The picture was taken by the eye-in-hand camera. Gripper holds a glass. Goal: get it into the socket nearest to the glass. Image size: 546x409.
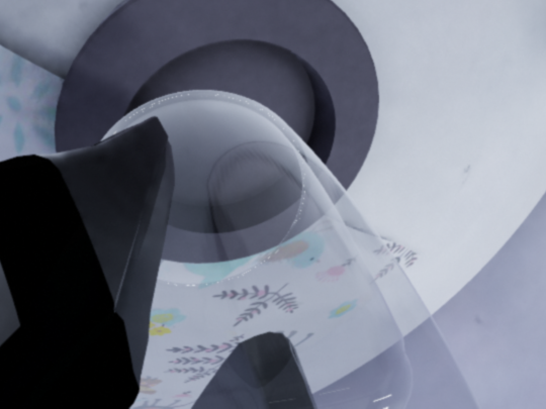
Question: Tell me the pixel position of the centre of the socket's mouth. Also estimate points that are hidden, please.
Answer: (234, 153)
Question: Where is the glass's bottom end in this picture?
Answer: (200, 204)
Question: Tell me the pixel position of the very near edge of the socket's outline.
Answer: (203, 45)
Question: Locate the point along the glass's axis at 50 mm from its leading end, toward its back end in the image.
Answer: (247, 365)
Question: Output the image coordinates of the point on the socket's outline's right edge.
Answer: (335, 116)
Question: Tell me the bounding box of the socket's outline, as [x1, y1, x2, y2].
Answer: [117, 39, 335, 233]
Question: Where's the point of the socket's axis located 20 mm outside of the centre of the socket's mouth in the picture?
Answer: (254, 197)
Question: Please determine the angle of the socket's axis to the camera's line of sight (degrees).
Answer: 36°
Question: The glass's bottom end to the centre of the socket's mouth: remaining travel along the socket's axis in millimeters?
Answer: 10 mm
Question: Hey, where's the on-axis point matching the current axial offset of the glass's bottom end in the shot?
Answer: (243, 174)
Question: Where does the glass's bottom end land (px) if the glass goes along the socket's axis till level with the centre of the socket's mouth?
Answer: (195, 181)
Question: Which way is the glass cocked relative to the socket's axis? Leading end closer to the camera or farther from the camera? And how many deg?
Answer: farther, 11°
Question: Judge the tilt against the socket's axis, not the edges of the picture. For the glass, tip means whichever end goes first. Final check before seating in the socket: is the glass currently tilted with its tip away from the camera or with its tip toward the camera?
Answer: It is tilted with its tip 11° away from the camera.
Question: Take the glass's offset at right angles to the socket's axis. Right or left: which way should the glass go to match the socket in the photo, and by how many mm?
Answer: Right, 13 mm
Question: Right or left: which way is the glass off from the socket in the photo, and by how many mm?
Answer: Left, 13 mm
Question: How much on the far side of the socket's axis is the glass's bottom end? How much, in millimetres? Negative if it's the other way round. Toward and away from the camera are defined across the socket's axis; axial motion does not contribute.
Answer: 5
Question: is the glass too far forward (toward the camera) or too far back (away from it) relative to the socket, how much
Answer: too far back, 5 mm
